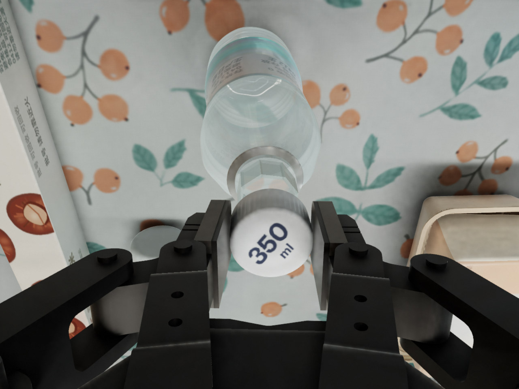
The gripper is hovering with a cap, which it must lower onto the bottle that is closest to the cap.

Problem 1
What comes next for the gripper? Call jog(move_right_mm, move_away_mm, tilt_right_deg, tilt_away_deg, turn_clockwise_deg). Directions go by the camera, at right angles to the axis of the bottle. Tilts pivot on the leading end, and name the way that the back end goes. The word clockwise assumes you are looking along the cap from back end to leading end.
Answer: jog(0.4, -2.6, 1, 7, 0)
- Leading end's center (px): (269, 223)
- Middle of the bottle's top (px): (267, 200)
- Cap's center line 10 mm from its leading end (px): (271, 237)
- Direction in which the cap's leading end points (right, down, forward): [-0.03, -0.46, 0.89]
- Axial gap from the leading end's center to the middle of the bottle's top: 11 mm
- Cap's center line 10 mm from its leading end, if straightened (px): (271, 240)
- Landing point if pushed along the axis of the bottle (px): (267, 205)
